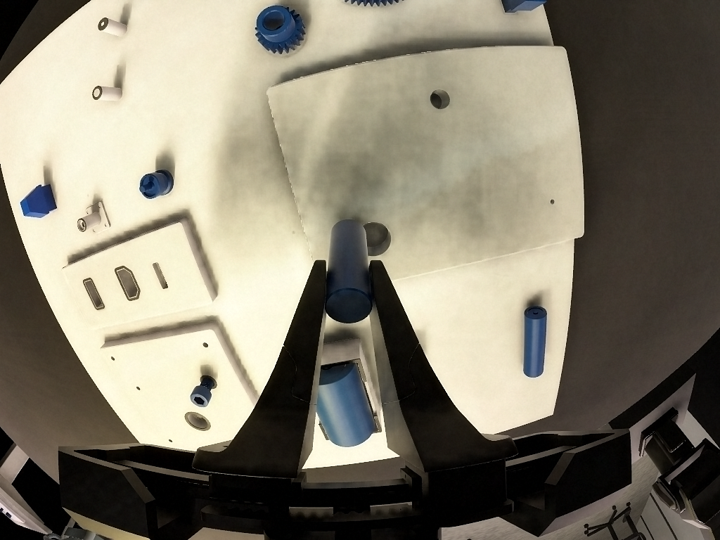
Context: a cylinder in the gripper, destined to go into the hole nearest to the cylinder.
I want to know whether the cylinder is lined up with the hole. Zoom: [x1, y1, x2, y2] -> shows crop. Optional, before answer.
[270, 180, 430, 340]
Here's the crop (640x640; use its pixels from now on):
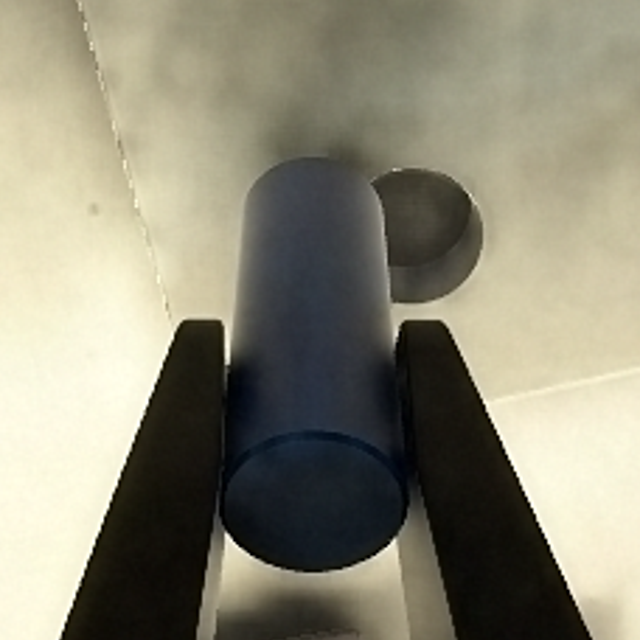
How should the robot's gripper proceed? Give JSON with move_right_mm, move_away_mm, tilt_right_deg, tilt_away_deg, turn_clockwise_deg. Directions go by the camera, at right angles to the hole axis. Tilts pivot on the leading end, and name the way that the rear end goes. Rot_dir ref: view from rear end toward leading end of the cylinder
{"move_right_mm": 11.5, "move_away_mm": 5.0, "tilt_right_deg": 0, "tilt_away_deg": -13, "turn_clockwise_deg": 0}
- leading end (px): [312, 217]
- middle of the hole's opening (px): [412, 237]
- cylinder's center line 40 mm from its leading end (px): [312, 440]
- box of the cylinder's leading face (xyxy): [241, 155, 382, 277]
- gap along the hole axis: 5.3 mm
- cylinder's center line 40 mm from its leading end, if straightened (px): [306, 352]
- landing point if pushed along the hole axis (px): [312, 205]
